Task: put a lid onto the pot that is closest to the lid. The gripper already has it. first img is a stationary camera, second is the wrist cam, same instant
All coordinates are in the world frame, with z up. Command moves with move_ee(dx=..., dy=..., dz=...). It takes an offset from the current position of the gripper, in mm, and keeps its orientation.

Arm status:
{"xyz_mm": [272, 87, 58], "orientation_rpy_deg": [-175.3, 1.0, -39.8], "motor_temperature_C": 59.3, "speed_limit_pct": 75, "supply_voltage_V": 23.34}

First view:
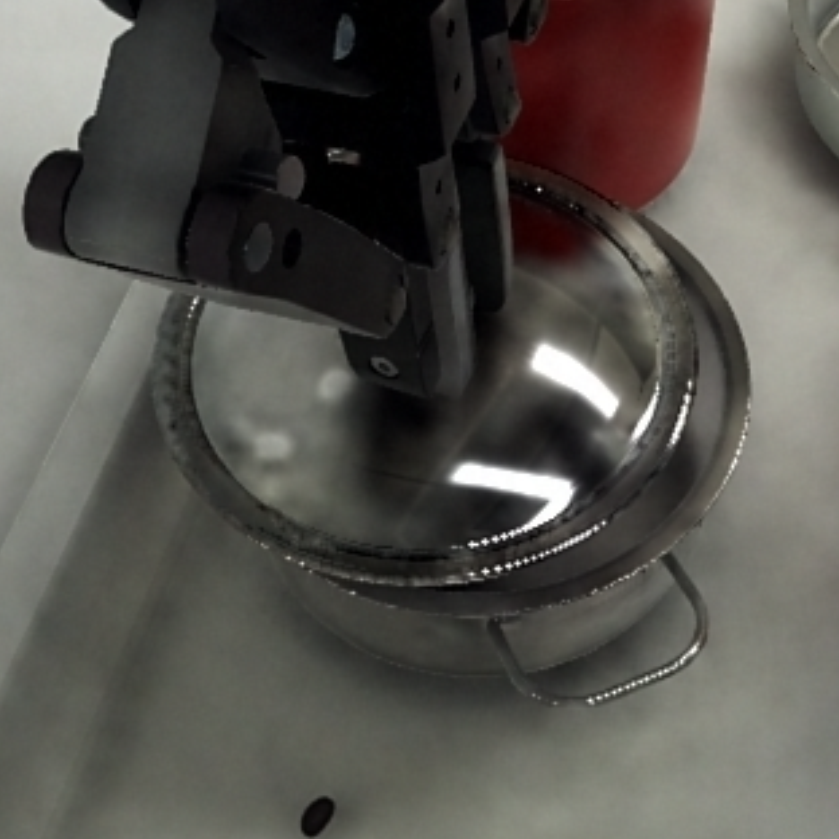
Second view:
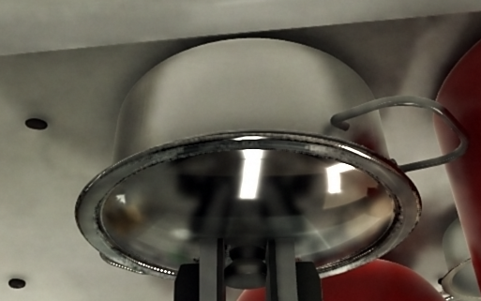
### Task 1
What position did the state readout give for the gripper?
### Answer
[272, 87, 58]
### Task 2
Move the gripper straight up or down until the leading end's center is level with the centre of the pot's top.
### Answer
move_ee(dx=0, dy=0, dz=-4)
